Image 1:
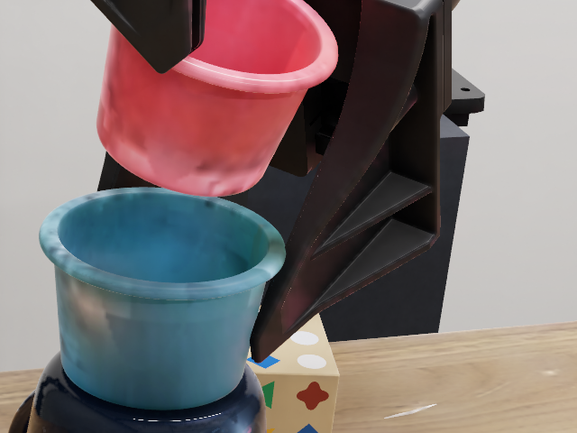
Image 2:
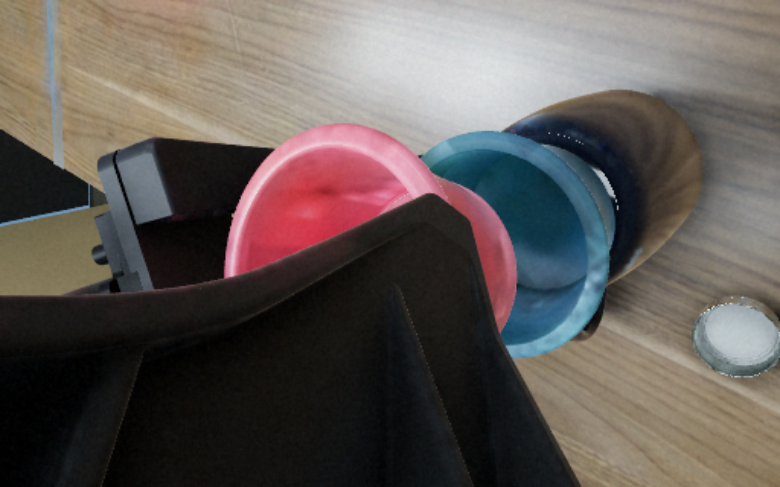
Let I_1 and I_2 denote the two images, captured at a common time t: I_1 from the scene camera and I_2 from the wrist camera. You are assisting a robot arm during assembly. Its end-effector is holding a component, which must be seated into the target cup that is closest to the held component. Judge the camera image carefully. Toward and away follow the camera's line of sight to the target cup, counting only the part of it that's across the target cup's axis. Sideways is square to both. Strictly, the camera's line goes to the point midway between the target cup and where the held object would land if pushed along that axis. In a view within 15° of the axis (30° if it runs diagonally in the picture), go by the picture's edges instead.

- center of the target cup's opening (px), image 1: (163, 235)
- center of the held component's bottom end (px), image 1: (180, 146)
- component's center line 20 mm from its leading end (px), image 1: (198, 91)
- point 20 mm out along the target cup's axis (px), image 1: (169, 175)
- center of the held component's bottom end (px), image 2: (432, 273)
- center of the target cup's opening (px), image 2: (486, 250)
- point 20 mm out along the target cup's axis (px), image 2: (456, 268)
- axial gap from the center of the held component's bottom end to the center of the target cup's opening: 29 mm
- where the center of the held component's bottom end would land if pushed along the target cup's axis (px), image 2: (478, 247)
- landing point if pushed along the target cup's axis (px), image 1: (172, 234)
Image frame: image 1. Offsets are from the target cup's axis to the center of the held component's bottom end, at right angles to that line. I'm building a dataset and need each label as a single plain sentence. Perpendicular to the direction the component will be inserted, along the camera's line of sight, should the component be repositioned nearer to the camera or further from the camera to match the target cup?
It should be repositioned nearer to the camera.
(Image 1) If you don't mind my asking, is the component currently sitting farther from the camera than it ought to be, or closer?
farther
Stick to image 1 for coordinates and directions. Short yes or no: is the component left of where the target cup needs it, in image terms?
No
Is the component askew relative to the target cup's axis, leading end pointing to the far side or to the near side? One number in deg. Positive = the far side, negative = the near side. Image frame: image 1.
10
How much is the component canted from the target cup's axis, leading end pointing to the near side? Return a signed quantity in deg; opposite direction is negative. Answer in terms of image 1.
-10
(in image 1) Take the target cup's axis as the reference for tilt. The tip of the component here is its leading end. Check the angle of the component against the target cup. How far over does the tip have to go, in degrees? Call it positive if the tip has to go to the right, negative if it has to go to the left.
+11°
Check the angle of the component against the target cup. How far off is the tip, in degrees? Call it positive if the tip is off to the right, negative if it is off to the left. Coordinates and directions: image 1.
-11°
